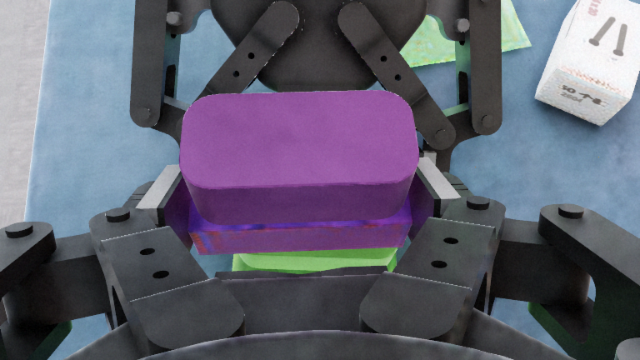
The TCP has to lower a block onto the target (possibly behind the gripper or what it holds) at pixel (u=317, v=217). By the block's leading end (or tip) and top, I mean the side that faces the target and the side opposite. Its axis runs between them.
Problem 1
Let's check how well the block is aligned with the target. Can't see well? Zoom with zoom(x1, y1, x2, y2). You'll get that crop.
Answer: zoom(70, 0, 430, 360)
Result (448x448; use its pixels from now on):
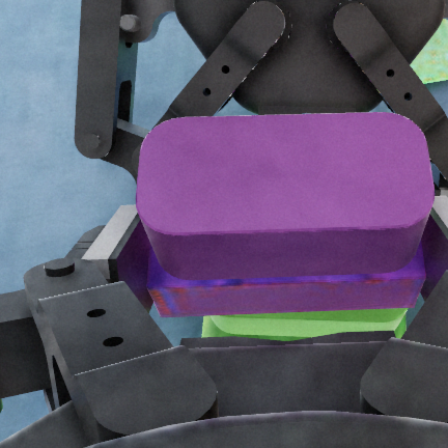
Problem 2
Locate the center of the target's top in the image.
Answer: (307, 270)
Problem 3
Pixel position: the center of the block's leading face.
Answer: (286, 256)
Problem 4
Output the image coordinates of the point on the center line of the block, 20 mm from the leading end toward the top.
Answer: (285, 219)
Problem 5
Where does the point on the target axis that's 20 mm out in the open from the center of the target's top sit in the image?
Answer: (308, 246)
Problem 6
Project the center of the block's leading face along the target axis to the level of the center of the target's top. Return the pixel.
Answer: (287, 278)
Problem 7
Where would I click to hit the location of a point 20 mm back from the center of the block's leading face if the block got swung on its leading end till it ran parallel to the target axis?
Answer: (285, 227)
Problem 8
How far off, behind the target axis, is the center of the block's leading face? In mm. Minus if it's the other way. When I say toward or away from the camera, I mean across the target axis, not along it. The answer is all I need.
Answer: -2.3
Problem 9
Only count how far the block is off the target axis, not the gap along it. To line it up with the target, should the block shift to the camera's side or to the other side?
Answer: the other side
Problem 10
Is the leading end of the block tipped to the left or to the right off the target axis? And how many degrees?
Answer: 0°
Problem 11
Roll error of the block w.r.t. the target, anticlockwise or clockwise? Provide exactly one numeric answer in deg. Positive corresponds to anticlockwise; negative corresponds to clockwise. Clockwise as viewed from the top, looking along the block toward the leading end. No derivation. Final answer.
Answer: 4
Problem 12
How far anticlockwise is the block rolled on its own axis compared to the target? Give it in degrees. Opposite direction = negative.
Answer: 4
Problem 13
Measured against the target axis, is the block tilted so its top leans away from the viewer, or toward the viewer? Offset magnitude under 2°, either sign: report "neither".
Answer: Away
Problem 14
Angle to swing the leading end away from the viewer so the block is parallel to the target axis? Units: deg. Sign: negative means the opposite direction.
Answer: 6
